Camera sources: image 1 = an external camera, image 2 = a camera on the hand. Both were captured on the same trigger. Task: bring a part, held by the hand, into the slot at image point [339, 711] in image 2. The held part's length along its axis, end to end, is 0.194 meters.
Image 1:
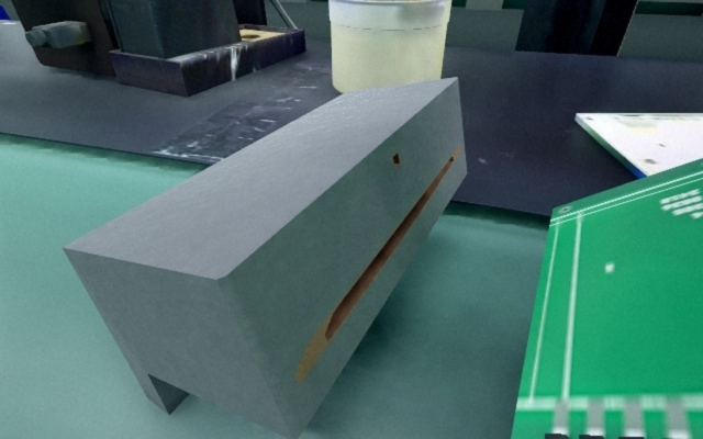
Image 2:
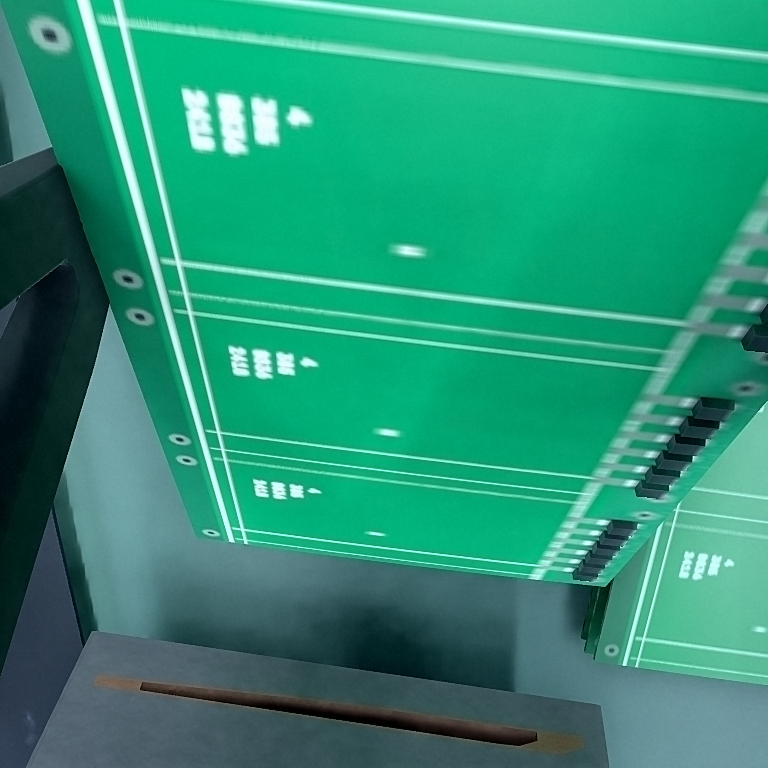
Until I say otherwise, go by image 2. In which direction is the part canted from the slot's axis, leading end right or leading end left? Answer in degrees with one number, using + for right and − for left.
0
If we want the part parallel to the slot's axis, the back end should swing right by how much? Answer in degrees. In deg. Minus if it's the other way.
0
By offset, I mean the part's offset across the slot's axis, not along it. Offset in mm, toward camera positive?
-13.3 mm
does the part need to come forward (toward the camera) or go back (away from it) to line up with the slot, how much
forward, 13.3 mm
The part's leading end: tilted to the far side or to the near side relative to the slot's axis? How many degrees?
25° to the far side
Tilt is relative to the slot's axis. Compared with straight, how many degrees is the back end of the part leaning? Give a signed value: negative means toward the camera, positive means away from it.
-25°
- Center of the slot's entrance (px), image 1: x=407, y=222
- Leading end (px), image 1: x=537, y=302
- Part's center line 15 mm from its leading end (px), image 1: x=615, y=288
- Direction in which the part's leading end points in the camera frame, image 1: [-0.68, 0.31, 0.66]
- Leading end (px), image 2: x=400, y=559
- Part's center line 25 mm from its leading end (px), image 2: x=410, y=508
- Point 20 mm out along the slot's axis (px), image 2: x=347, y=646
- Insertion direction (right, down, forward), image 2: [-0.11, 0.83, 0.55]
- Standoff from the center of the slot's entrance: 31.3 mm
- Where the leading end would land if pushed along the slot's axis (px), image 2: x=383, y=663
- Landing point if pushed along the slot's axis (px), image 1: x=404, y=281
